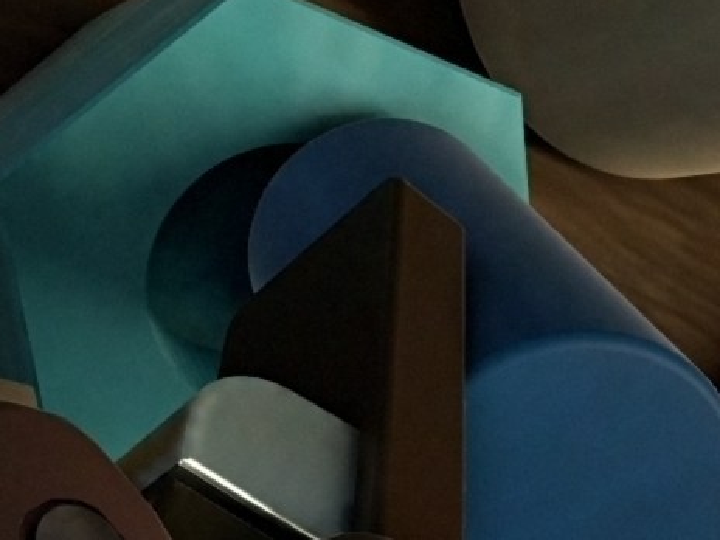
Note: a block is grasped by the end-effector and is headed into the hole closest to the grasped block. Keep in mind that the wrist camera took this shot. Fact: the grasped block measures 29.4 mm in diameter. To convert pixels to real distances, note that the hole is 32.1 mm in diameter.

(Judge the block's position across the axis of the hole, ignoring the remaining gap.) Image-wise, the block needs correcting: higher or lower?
Lower
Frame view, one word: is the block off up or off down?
up
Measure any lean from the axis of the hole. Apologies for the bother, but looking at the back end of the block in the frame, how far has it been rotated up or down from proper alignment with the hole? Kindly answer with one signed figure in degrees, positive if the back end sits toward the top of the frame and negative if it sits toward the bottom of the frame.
-4°
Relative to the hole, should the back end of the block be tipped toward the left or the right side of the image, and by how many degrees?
Toward the right side, 3 degrees
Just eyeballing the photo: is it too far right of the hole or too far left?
It's too far right.
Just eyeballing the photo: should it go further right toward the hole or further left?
It should go further left.
